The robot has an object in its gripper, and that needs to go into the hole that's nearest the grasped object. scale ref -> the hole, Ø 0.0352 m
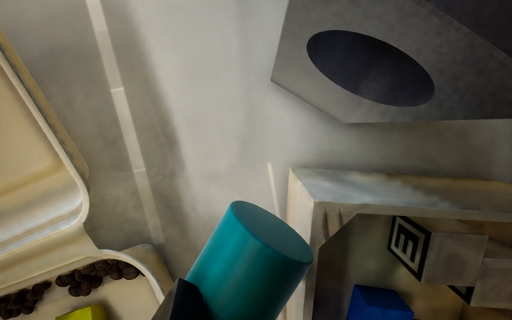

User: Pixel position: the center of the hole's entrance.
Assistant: [362, 74]

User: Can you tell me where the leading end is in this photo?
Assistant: [272, 227]

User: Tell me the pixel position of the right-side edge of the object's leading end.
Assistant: [315, 256]

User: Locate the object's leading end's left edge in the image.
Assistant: [233, 200]

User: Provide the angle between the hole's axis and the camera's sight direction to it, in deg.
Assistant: 68

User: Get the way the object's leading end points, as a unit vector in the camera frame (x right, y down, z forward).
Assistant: [0.51, -0.86, -0.07]

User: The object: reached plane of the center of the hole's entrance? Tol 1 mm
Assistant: no

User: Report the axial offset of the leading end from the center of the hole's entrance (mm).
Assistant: 50.9

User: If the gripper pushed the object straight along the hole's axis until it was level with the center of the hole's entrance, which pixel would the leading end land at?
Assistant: [369, 74]

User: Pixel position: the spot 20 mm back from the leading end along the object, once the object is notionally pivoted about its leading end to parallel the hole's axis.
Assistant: [240, 277]

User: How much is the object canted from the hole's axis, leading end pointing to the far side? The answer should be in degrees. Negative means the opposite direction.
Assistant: 5

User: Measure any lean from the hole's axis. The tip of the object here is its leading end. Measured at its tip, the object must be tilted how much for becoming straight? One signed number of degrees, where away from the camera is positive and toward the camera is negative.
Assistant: -5°

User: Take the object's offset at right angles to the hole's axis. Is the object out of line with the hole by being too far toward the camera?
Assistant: Yes

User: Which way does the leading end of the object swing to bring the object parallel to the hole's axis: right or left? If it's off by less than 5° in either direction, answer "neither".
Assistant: neither
